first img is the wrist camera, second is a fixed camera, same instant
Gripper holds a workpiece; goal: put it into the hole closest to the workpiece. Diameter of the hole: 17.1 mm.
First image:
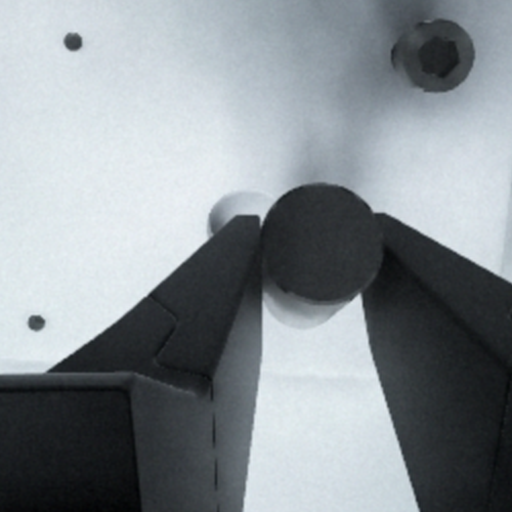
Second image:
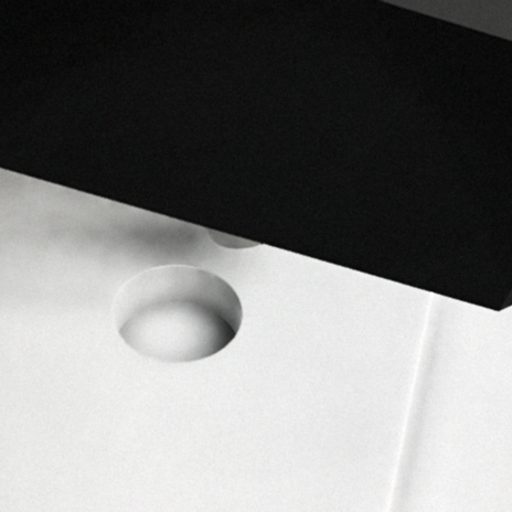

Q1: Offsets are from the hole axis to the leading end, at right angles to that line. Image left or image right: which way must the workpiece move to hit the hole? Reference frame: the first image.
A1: Image left
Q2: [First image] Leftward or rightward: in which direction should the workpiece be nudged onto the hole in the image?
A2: Leftward
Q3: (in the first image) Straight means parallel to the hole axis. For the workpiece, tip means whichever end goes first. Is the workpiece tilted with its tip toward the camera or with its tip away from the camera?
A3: It's tilted 26.5° with its tip away from the camera.
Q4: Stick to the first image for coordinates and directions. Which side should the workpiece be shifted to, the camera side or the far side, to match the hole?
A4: The camera side, 10.6 mm.
